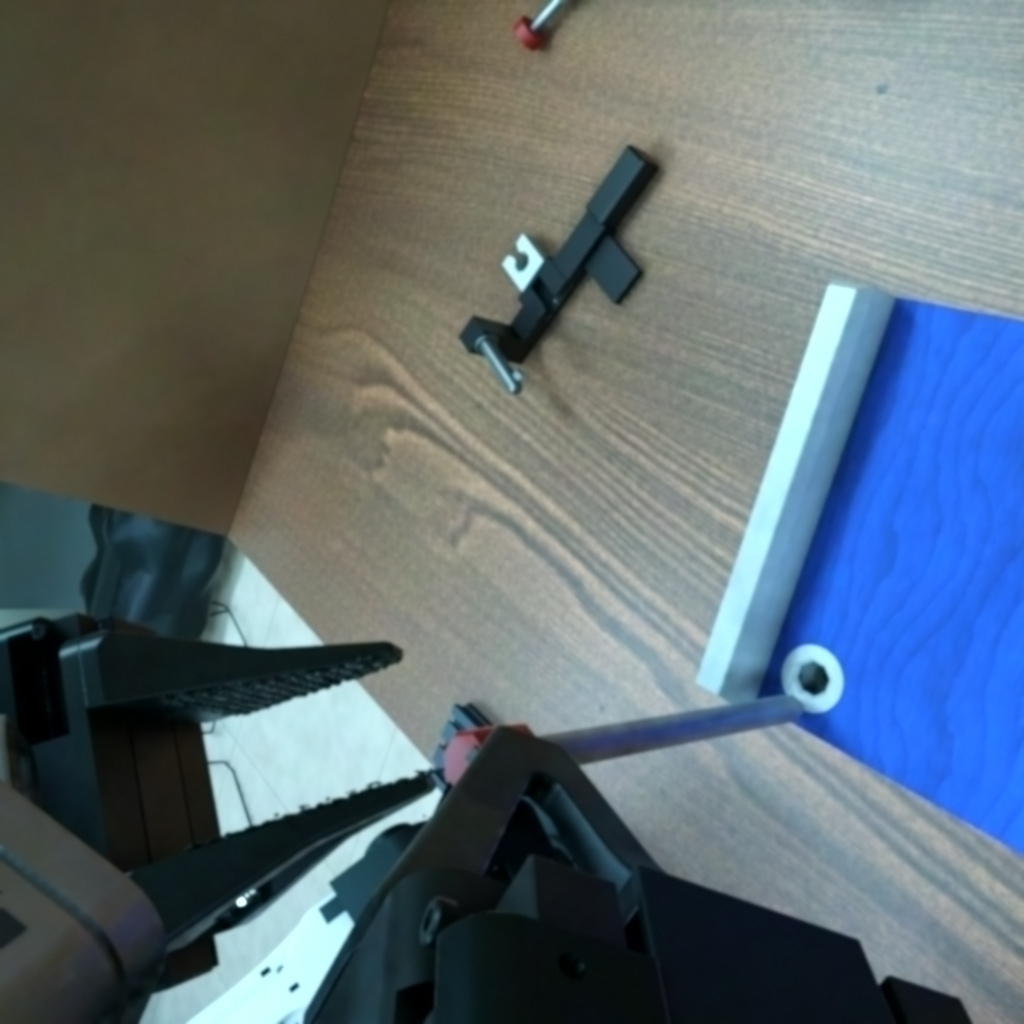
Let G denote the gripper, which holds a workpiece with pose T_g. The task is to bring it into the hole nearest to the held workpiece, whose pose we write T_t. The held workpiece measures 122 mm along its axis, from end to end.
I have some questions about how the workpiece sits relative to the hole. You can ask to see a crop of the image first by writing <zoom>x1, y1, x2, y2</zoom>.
<zoom>740, 630, 880, 770</zoom>
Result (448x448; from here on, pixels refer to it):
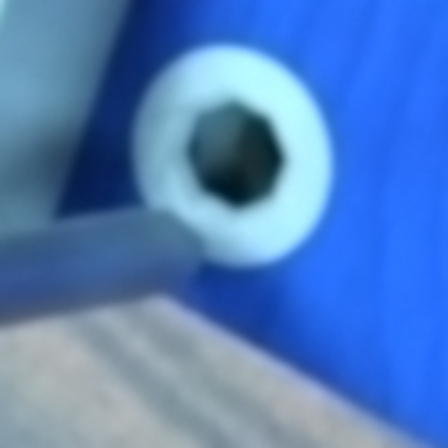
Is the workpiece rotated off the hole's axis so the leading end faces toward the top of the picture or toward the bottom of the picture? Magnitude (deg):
1° up
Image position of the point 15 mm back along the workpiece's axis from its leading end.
[96, 262]
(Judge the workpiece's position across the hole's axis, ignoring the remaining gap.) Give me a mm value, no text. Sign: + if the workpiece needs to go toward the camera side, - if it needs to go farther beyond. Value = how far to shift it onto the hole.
4
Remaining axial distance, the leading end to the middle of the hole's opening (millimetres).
1 mm
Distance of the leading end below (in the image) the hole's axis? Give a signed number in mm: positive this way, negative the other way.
7
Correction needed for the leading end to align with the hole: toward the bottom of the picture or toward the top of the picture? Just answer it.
up
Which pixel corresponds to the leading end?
[189, 244]
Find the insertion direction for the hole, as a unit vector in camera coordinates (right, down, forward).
[0.72, 0.06, 0.69]
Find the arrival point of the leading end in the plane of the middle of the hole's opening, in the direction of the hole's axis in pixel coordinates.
[198, 243]
